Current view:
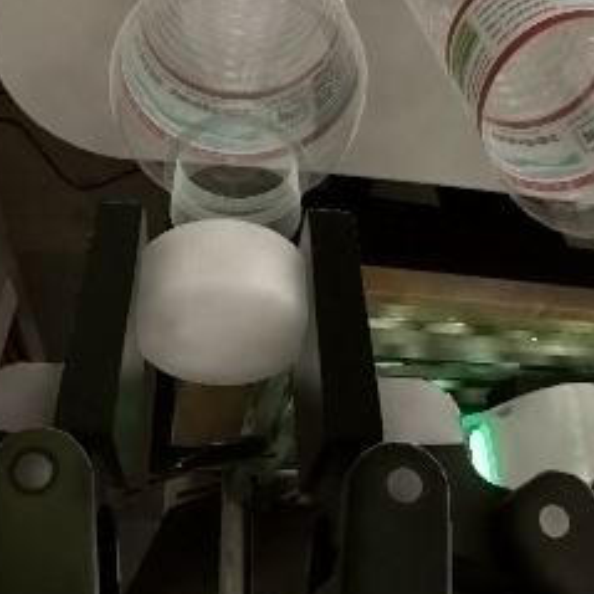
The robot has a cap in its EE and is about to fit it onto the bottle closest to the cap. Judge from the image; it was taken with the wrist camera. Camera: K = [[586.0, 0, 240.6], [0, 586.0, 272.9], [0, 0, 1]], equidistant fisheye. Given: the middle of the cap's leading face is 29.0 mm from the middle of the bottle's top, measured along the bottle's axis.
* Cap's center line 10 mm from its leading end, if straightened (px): [219, 334]

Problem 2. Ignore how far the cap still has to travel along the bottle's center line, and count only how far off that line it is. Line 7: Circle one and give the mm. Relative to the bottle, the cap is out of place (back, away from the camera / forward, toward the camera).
Forward, toward the camera, 2 mm

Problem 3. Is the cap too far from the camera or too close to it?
Too close to the camera, by 2 mm.
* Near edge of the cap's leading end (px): [223, 219]
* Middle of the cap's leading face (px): [222, 283]
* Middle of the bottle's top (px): [236, 176]
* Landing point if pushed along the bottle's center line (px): [227, 168]
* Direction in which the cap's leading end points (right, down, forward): [0.00, -0.75, 0.67]
